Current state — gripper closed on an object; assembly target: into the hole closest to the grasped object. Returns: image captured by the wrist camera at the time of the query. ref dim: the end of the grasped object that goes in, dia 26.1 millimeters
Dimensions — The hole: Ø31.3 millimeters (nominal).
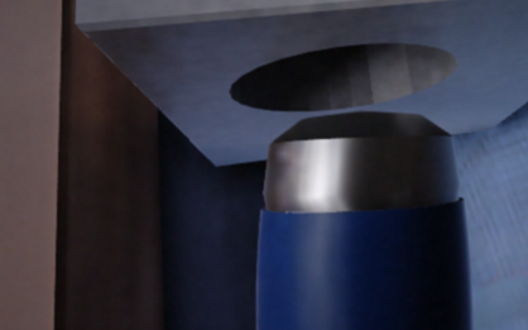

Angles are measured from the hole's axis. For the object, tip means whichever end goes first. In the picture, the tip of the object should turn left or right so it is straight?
left
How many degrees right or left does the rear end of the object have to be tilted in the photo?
6° right.
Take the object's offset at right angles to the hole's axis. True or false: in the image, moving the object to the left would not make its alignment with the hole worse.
True
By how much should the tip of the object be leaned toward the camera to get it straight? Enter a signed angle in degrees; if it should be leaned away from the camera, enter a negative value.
-8°
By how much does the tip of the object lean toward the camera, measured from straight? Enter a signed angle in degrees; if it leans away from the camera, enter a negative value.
8°
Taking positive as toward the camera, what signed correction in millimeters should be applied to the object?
-1.5 mm
